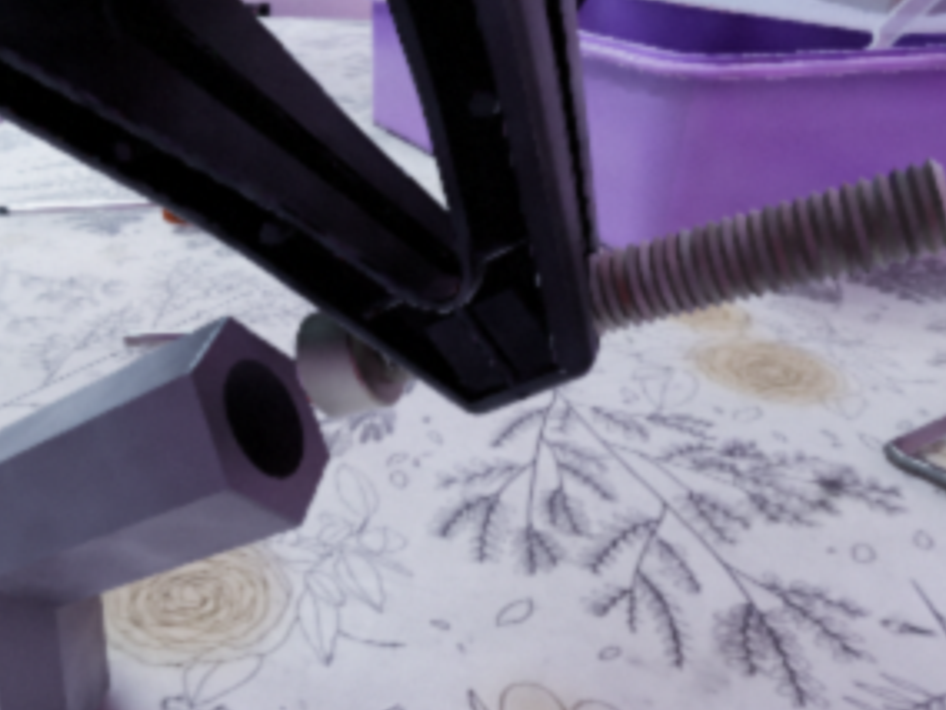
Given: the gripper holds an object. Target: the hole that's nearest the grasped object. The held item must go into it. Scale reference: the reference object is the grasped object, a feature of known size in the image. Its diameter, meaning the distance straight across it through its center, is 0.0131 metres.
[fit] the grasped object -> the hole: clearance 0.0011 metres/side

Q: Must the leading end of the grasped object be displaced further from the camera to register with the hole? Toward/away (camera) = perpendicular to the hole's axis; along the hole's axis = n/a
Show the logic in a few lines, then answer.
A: Leading end at (322, 366), hole at (265, 417)
Gap along the axis ≈ 8.2 mm
Pushed straight in, it lands at (270, 389)
Its miss has a component of 15.5 px further from the camera
Scale that way ≈ 4.35 px/mm
Offset = 15.5 / 4.35 = 3.6 mm
Answer: no
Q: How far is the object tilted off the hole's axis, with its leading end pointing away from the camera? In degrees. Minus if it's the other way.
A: 3
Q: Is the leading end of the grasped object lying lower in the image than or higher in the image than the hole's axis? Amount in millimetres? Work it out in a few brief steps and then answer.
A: Leading end at (322, 366), hole at (265, 417)
Gap along the axis ≈ 8.2 mm
Pushed straight in, it lands at (270, 389)
Its miss has a component of 24.6 px toward the top of the picture
Scale that way ≈ 8.11 px/mm
Offset = 24.6 / 8.11 = 3.0 mm
Answer: higher, 3.0 mm
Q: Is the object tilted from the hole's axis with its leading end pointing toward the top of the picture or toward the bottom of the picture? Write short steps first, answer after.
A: Leading end at (322, 366)
50 mm back along its center line: (780, 247)
If it were straight, that would be at (757, 176)
The difference has a component of 73.4 px toward the bottom of the picture
At about 10.96 px/mm, that's 73.4 / 10.96 = 6.7 mm
Its back end leans asin(6.7 / 50) = 8° that way, so its leading end points toward the top of the picture
Answer: up
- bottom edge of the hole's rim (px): (290, 476)
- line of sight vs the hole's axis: 57°
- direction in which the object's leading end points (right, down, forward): [-0.79, 0.22, 0.58]
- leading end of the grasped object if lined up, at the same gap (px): (319, 395)
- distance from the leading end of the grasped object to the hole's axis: 4.7 mm
